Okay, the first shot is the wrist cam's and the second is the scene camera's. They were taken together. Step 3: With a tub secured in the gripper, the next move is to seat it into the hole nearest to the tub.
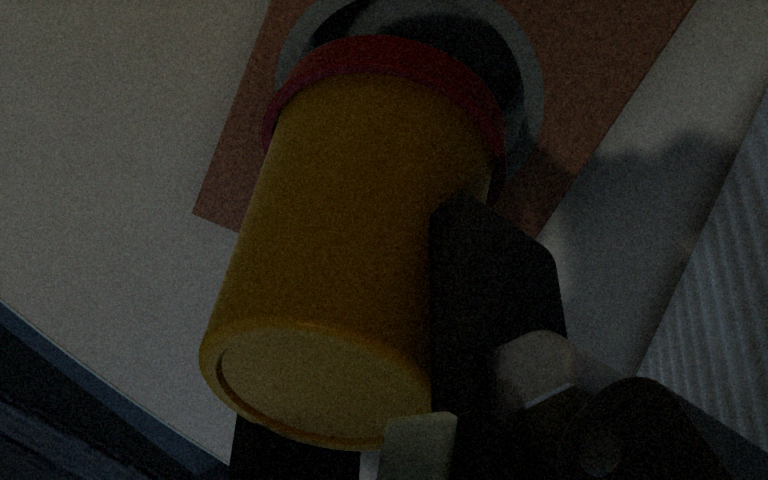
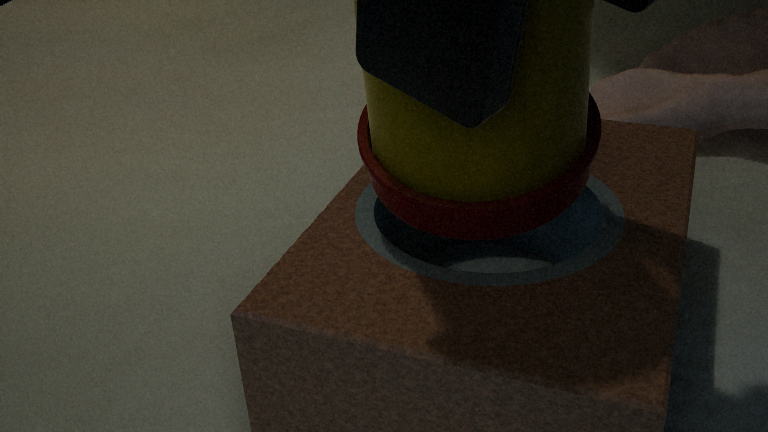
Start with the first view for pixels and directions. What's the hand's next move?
Tilt the tub's tail end 16.9° closer to the camera, pivoting on its leading end. Shift the tub 2.0 mm right. Then slide it straight in.
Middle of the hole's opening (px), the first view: [407, 104]
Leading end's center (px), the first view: [391, 125]
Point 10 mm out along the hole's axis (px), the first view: [402, 127]
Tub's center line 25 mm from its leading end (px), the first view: [363, 227]
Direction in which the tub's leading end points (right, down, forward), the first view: [0.19, -0.76, 0.62]
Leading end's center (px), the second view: [478, 159]
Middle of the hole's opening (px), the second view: [487, 207]
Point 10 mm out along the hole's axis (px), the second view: [488, 162]
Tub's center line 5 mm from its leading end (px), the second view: [477, 139]
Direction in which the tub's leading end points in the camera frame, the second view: [0.11, 0.67, 0.73]
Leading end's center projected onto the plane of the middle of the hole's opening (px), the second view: [476, 206]
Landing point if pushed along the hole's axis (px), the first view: [397, 100]
